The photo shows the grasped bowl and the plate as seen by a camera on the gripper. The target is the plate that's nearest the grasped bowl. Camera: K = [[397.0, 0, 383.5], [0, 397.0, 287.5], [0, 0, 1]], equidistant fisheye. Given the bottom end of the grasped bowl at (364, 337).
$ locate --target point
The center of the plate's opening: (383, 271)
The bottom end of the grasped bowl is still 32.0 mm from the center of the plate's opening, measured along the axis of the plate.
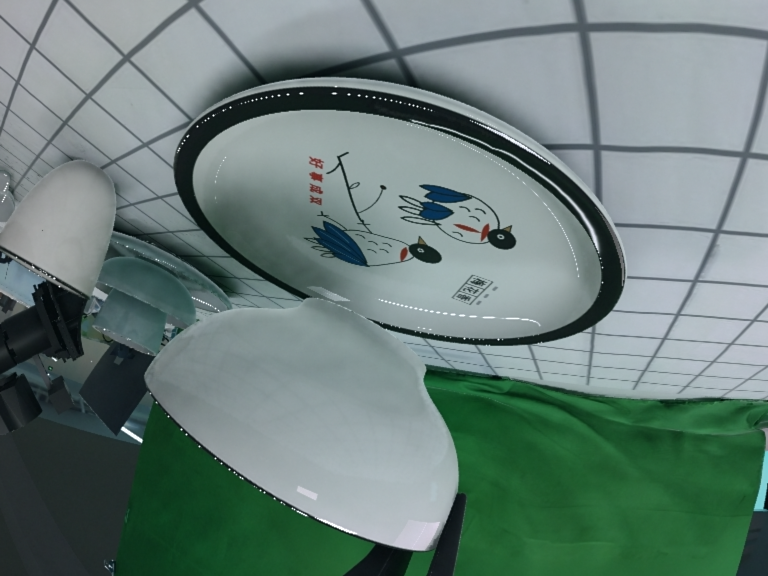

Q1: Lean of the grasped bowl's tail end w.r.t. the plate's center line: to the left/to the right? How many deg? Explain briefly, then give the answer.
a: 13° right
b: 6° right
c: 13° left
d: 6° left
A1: Leading end at (364, 337)
50 mm back along its center line: (292, 457)
If it were straight, that would be at (323, 470)
The difference has a component of 33.1 px to the left
At about 2.92 px/mm, that's 33.1 / 2.92 = 11.3 mm
Its tail end leans asin(11.3 / 50) = 13° that way, so its leading end points to the right
Answer: c
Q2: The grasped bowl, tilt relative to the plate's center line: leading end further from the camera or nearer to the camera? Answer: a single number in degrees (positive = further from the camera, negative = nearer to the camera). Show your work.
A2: If it were straight, the grasped bowl would be seen about 78° from end-on
It's seen about 77° from end-on
Its tail end leans 78 - 77 = 1° nearer to the camera, so its leading end points further from the camera
Answer: 1
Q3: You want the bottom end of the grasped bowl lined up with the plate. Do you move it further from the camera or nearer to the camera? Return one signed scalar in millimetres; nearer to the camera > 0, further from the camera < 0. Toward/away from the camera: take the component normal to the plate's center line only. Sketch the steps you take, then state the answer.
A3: Leading end at (364, 337), plate at (383, 271)
Gap along the axis ≈ 32.0 mm
Pushed straight in, it lands at (388, 259)
Its miss has a component of 12.7 px nearer to the camera
Scale that way ≈ 0.97 px/mm
Offset = 12.7 / 0.97 = 13.1 mm
Answer: -13.1
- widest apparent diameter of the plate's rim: 438 px
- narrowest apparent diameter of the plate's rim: 206 px
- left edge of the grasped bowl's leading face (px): (304, 302)
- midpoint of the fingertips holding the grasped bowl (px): (445, 494)
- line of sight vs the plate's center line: 68°
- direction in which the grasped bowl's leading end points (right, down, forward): [0.48, -0.80, 0.35]
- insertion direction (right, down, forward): [0.28, -0.90, 0.34]
